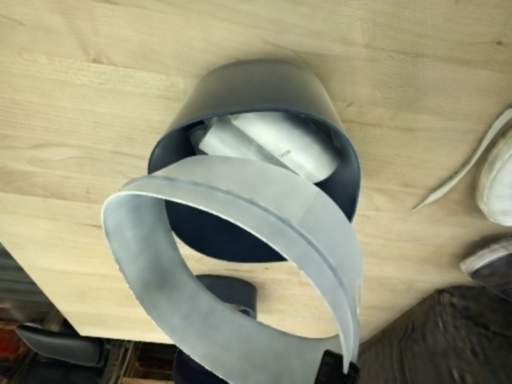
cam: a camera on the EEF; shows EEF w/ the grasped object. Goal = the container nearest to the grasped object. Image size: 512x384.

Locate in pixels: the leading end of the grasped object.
(248, 256)

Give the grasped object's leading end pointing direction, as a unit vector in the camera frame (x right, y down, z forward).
[0.48, -0.48, 0.73]

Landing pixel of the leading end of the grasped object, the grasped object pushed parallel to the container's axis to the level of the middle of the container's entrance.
(251, 214)

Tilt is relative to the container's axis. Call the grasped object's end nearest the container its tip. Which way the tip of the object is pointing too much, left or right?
It points too much to the right.

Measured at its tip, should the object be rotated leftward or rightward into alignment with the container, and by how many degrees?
Leftward, 27°

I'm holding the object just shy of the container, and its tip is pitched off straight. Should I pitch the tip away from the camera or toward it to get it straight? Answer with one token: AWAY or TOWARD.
TOWARD

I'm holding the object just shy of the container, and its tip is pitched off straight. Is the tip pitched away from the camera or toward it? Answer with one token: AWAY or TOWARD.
AWAY

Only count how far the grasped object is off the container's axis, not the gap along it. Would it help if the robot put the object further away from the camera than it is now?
No

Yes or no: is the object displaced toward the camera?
No
